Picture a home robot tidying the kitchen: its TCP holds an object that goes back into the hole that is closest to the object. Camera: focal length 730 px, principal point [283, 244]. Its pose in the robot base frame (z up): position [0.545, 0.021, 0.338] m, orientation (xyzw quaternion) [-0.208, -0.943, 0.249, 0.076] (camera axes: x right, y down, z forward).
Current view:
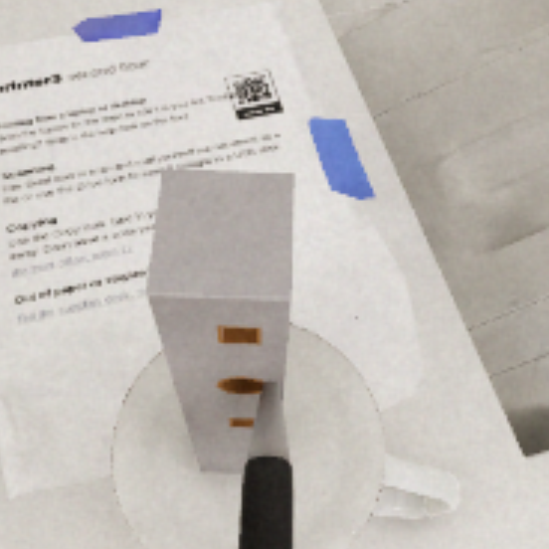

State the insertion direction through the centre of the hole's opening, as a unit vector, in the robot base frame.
[-0.45, -0.89, 0.00]

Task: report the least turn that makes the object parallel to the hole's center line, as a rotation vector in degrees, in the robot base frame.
[-6, 3, 0]

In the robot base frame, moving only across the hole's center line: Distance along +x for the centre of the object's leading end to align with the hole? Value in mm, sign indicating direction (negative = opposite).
5.7

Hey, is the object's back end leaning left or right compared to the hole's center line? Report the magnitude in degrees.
0°

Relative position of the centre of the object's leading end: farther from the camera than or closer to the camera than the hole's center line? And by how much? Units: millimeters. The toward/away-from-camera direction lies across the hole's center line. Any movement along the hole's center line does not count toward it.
2.9 mm closer

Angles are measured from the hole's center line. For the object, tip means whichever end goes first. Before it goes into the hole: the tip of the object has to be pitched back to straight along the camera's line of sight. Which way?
Toward the lens

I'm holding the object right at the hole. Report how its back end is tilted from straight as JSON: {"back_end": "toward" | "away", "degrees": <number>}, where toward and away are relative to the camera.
{"back_end": "toward", "degrees": 7}
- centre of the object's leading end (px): [270, 384]
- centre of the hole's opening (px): [242, 386]
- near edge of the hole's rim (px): [242, 378]
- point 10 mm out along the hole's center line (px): [240, 429]
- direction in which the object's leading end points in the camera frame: [0.02, -0.80, 0.60]
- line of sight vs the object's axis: 64°
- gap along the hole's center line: 0.3 mm
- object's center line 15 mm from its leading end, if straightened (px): [268, 451]
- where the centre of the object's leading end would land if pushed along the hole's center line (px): [271, 382]
